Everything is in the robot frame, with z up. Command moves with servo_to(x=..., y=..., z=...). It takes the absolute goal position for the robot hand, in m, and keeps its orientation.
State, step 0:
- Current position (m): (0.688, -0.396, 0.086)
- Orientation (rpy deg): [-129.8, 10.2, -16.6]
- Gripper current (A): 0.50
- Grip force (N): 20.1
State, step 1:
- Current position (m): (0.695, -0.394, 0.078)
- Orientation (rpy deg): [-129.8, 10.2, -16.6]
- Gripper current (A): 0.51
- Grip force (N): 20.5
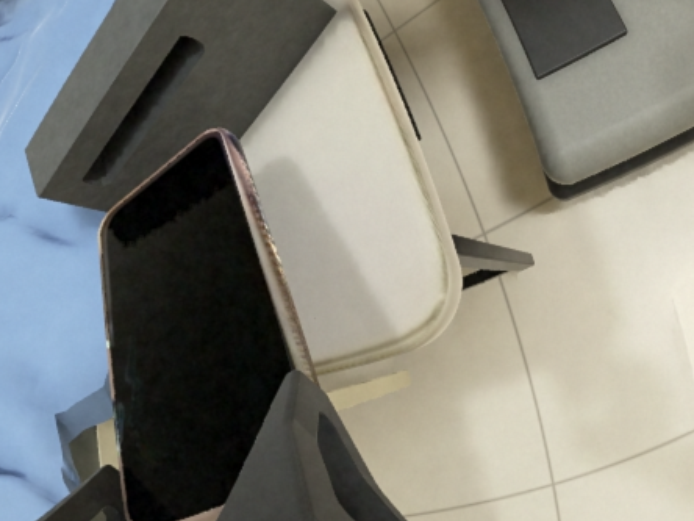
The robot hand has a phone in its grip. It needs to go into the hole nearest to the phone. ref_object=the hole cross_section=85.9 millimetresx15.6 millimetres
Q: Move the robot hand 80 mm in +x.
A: servo_to(x=0.775, y=-0.394, z=0.078)
